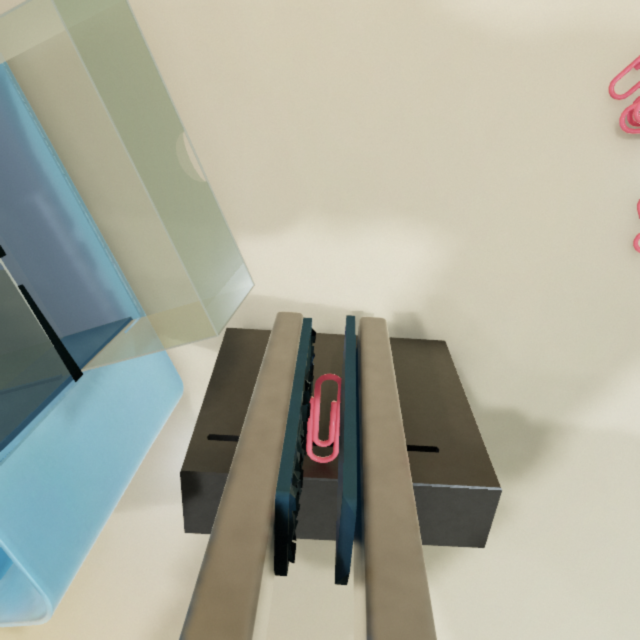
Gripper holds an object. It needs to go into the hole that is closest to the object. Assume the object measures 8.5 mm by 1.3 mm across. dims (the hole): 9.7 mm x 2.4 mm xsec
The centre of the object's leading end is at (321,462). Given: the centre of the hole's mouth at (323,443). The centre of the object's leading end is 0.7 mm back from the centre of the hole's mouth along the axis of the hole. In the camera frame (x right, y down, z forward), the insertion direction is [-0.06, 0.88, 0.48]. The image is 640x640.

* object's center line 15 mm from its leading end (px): (324,419)
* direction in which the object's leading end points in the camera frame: [-0.04, 0.84, 0.54]
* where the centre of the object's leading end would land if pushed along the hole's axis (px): (321,464)
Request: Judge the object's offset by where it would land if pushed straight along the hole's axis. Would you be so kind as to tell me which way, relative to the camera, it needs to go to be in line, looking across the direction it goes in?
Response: Away from the camera
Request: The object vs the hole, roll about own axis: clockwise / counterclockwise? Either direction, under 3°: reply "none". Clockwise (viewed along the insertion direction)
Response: none
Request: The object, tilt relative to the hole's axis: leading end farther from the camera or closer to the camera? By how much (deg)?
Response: 4° farther
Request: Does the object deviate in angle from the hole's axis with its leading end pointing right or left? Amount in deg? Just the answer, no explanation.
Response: 1° right
